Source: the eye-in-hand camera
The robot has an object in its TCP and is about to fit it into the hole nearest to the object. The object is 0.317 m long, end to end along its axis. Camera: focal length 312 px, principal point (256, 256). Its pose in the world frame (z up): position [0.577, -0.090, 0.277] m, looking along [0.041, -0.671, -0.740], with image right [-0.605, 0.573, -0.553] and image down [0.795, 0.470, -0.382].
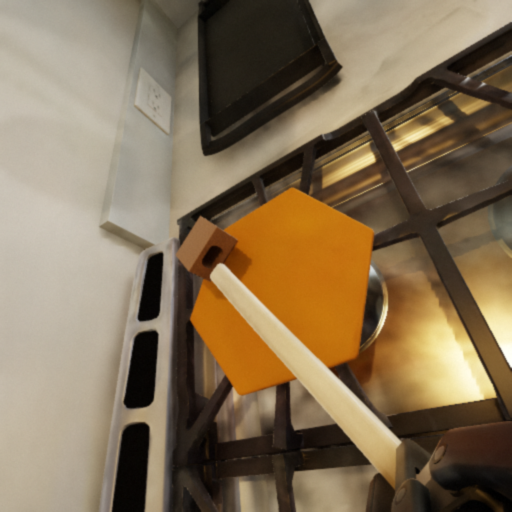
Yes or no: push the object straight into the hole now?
No. Tilt the object's rear end 7° left and 11° up in the image, pivoting on its leading end. Move the object 4.7 mm right and 3.3 mm up in the image. Then slide it straight in.
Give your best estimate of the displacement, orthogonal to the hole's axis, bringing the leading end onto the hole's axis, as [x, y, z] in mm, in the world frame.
[-5.5, 0.0, -1.4]
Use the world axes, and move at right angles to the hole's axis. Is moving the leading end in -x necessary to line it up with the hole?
Yes
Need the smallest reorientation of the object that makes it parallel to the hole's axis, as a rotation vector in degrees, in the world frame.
[12, 0, 4]
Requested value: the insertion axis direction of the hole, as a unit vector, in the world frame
[0.07, -0.97, -0.24]
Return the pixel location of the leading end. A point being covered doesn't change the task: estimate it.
(216, 270)
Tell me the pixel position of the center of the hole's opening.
(212, 257)
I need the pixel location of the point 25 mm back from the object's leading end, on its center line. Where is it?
(232, 287)
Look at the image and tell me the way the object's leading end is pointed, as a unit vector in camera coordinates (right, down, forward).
[-0.55, -0.46, 0.69]
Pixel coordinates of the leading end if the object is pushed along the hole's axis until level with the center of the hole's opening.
(207, 261)
